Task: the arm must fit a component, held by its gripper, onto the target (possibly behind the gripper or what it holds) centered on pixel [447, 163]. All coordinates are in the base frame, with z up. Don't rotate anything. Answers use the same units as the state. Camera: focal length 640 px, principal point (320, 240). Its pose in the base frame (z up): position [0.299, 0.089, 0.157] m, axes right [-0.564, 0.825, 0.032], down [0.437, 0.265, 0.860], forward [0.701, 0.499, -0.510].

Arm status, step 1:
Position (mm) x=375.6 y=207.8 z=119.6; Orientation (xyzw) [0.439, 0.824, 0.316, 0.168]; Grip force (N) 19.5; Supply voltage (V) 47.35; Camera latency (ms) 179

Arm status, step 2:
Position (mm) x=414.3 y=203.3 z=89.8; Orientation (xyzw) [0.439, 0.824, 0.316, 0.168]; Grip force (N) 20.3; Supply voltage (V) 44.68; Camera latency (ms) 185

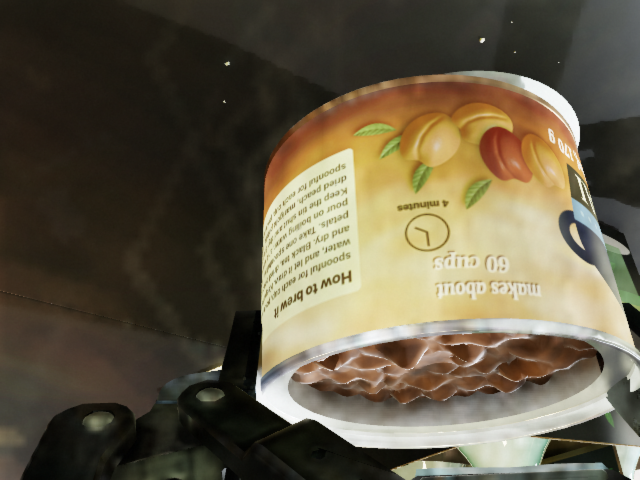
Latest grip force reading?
20.3 N
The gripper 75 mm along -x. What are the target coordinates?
x=339.3 y=203.3 z=89.8
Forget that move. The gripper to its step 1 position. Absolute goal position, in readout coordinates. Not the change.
x=375.6 y=207.8 z=119.6
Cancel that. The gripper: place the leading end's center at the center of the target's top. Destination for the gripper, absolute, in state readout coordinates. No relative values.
x=408.9 y=211.2 z=82.5
